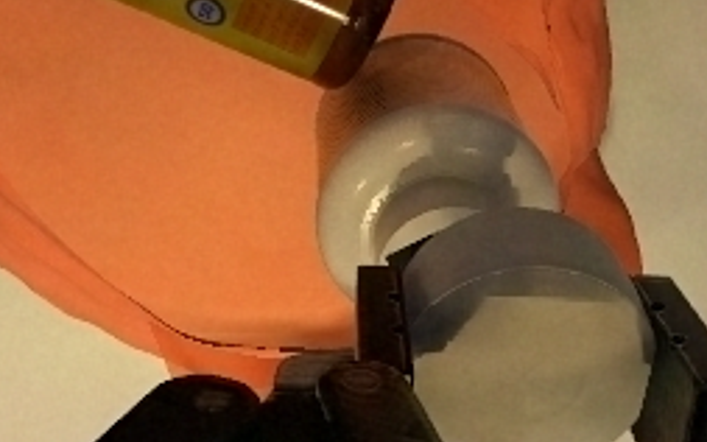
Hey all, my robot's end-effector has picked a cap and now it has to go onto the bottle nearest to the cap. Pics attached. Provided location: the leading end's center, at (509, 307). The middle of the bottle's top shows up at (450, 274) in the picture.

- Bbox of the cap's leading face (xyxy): [395, 207, 627, 396]
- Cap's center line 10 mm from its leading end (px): (517, 343)
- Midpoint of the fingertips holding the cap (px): (505, 322)
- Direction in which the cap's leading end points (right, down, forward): [0.06, -0.54, 0.84]
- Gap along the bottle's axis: 0.0422 m
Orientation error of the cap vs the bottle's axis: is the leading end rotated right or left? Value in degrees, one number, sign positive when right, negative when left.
4
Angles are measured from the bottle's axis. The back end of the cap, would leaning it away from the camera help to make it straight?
No
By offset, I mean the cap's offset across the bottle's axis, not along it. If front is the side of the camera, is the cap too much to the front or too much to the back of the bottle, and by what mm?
Too much to the front, 13.9 mm.
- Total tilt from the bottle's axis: 5 degrees
